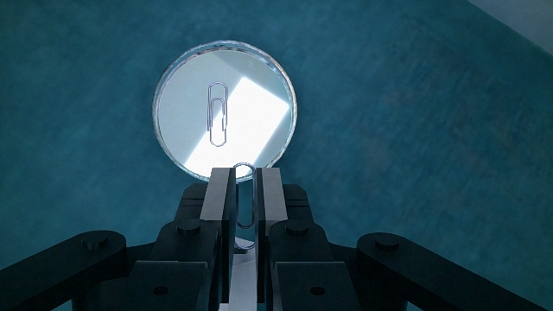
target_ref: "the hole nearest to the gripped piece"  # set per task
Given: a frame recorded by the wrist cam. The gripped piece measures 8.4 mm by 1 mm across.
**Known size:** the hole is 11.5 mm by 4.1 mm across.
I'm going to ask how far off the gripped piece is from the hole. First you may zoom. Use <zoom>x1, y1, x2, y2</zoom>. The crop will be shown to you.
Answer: <zoom>180, 160, 320, 300</zoom>
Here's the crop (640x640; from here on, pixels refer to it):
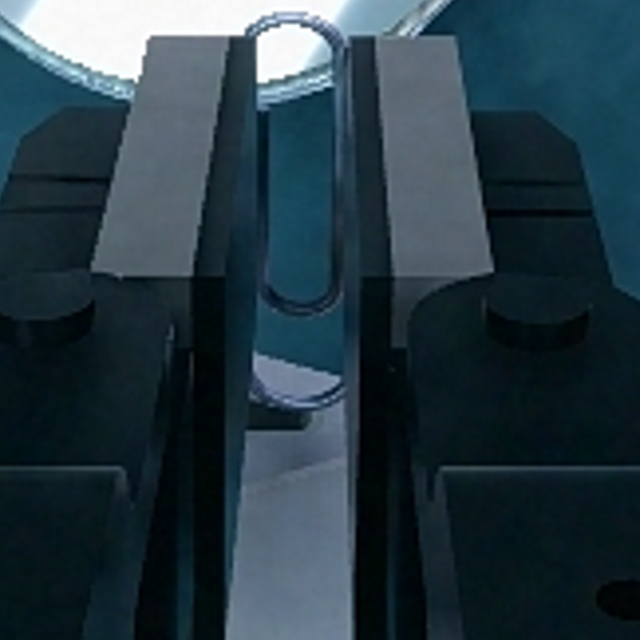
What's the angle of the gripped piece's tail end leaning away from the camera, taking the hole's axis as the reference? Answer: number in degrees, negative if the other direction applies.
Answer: 0
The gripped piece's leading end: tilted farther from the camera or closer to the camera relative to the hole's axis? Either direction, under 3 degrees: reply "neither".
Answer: neither
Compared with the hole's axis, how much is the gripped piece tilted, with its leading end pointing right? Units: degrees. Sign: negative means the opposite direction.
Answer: 0
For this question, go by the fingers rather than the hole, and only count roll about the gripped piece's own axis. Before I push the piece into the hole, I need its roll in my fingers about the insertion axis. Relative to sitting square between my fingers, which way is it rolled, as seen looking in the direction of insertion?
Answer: Clockwise
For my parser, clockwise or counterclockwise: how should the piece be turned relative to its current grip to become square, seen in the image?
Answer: counterclockwise
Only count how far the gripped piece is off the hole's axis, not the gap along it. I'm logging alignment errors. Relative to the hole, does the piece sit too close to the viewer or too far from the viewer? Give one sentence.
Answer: It sits too close to the viewer.
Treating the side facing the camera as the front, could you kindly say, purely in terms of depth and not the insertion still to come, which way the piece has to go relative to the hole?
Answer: Toward the back
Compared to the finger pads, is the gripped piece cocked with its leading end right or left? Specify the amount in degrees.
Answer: 0 degrees
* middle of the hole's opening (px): x=225, y=415
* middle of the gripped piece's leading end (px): x=298, y=410
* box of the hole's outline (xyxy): [139, 400, 310, 430]
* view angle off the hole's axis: 61 degrees
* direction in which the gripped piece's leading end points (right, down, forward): [-0.02, 0.94, 0.34]
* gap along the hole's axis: 1.3 mm
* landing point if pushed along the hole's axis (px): x=297, y=428
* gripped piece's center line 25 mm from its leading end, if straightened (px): x=301, y=62
